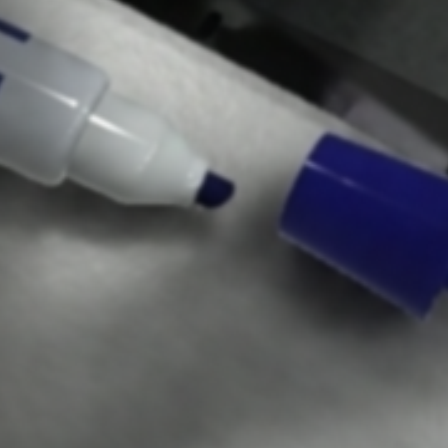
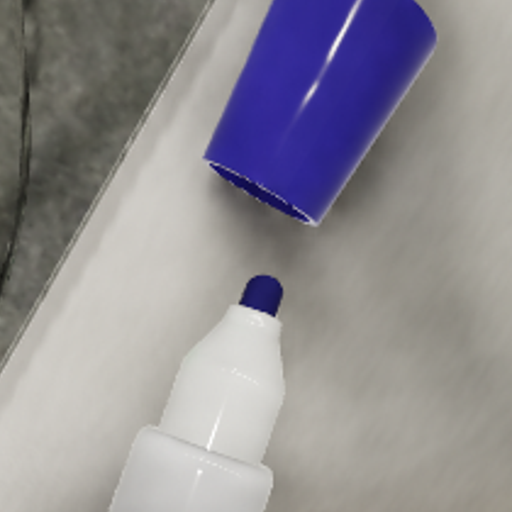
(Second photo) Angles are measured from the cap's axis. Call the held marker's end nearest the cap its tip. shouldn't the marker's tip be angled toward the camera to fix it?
yes
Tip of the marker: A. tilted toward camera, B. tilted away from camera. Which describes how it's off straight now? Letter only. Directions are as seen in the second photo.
B
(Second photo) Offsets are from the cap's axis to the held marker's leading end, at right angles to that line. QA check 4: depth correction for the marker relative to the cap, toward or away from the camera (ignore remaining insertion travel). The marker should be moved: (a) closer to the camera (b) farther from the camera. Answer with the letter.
a
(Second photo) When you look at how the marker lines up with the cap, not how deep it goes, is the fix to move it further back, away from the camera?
No
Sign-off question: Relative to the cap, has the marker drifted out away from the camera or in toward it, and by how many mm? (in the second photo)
Out away from the camera, 2 mm
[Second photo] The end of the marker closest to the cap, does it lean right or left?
It leans left.
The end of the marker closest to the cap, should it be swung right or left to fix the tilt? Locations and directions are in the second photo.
It should be swung right.
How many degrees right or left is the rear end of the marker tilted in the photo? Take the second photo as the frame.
9° right.
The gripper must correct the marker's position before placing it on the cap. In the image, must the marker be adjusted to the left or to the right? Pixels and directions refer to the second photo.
To the left
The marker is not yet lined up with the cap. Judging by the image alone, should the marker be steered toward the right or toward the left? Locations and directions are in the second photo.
Toward the left
